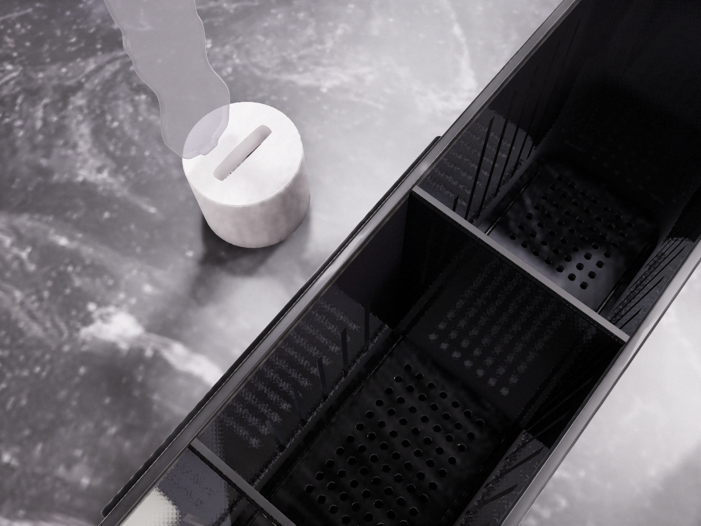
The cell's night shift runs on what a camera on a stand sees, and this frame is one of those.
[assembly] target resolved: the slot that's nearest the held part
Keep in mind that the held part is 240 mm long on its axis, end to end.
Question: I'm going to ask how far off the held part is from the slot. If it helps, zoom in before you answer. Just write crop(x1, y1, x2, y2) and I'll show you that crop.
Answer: crop(80, 0, 360, 280)
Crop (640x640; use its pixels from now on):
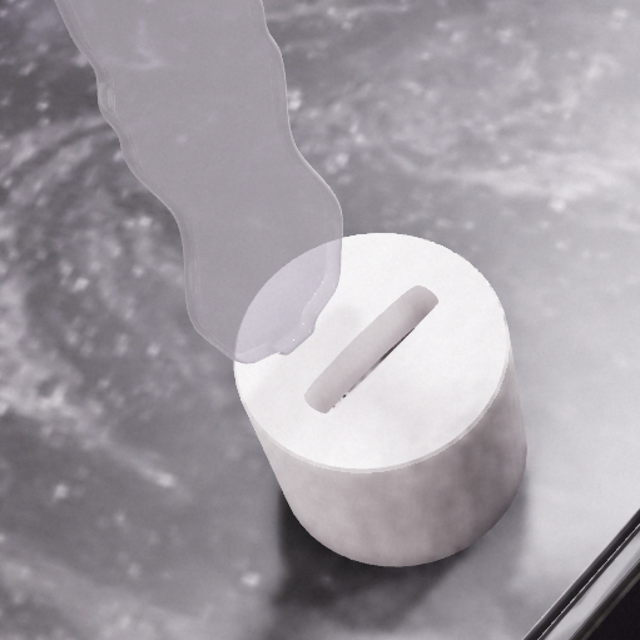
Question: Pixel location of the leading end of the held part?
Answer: x=296, y=344
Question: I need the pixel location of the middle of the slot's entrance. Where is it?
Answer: x=370, y=347
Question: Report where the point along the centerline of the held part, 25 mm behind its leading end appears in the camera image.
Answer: x=248, y=224
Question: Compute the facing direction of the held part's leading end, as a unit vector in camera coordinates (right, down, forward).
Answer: [0.12, 0.54, 0.83]
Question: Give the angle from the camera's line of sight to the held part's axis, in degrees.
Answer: 44
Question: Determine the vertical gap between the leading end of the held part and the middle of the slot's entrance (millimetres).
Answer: 1.2
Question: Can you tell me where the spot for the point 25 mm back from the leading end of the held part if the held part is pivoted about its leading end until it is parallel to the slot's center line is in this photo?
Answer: x=261, y=249
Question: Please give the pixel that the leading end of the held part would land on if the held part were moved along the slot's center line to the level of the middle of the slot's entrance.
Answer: x=298, y=348
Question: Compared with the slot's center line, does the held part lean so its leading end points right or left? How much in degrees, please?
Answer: 1° right
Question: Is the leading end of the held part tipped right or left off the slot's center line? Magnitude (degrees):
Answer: 1° right
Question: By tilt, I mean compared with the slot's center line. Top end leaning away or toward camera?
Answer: away
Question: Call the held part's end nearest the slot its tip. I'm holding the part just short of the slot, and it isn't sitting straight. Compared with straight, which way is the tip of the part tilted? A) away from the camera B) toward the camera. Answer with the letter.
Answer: B
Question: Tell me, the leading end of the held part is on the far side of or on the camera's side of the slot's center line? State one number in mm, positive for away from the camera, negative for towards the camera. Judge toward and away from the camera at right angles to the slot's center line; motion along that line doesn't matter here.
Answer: 3.7
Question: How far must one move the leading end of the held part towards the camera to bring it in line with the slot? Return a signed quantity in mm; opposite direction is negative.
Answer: 3.7
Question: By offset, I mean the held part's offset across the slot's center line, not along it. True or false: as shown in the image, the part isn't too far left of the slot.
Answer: False
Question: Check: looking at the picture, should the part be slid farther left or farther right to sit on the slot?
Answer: Farther right
